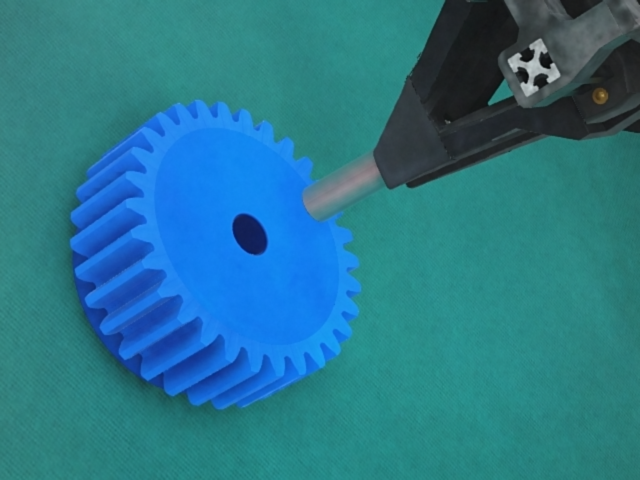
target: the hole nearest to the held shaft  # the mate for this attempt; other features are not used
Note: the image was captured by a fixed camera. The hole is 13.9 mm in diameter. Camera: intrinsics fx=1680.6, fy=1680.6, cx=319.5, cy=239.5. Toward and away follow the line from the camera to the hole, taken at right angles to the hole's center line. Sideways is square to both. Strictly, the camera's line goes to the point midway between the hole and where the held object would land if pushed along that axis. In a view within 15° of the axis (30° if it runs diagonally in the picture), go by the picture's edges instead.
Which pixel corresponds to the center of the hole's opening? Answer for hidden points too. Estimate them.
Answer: (250, 234)
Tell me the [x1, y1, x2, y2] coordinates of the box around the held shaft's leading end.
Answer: [301, 187, 326, 222]
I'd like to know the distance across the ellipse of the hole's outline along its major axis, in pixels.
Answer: 43
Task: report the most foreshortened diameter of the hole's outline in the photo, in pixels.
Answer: 28
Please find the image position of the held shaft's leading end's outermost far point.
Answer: (322, 199)
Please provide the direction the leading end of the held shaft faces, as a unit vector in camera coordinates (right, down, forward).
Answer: [-0.75, 0.42, 0.51]
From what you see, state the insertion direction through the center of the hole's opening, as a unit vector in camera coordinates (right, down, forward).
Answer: [-0.66, 0.40, 0.64]
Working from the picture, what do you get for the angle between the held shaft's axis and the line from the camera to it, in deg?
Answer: 59
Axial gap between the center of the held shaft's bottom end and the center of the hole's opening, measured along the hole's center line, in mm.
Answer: 29.5 mm
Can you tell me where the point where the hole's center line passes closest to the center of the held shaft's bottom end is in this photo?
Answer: (310, 196)
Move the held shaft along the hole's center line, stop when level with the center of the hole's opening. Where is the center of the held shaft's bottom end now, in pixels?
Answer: (254, 243)
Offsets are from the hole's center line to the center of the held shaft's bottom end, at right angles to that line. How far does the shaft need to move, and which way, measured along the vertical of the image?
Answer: 3.1 mm toward the top
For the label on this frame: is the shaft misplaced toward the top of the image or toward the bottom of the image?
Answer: Bottom
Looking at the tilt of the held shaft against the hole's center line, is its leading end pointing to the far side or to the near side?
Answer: near side
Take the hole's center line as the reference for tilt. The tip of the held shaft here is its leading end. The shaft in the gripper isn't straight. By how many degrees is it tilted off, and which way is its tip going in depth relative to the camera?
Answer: 9°, tip toward the camera
